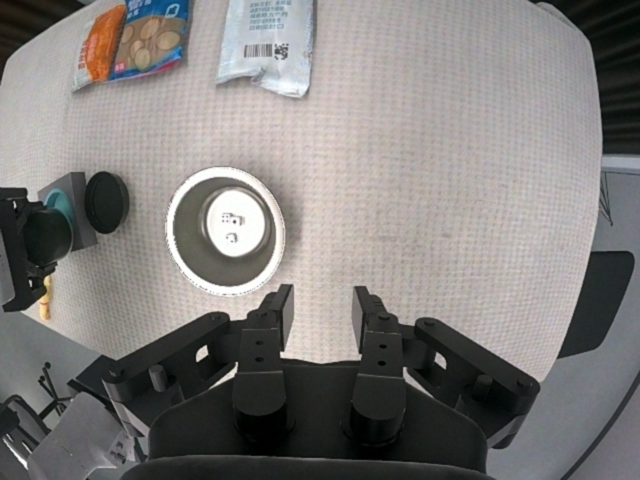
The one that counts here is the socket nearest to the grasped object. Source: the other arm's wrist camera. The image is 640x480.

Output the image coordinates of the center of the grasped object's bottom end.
(53, 234)
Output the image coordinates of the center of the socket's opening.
(57, 218)
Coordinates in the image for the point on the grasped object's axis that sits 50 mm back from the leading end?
(34, 240)
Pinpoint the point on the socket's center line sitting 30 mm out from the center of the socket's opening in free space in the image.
(42, 222)
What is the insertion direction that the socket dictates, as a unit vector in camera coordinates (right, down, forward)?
[0.03, -0.21, 0.98]
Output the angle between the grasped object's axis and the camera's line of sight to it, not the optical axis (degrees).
37°
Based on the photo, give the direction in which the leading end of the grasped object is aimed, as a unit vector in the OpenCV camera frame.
[-0.32, -0.16, 0.93]
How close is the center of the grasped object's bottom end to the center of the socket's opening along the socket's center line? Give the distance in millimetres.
14.7 mm
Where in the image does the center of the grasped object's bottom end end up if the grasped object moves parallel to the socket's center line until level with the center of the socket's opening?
(61, 232)
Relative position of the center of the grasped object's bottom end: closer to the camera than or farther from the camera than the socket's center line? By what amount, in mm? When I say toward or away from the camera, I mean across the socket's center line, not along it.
Unclear from this view: probably between 7.0 mm closer and 6.0 mm farther. I'd look again from closer, or from another side.
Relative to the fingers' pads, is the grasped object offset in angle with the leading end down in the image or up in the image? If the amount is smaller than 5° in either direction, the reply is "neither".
neither
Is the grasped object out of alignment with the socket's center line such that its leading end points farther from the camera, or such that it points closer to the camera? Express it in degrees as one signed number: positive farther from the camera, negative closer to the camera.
20
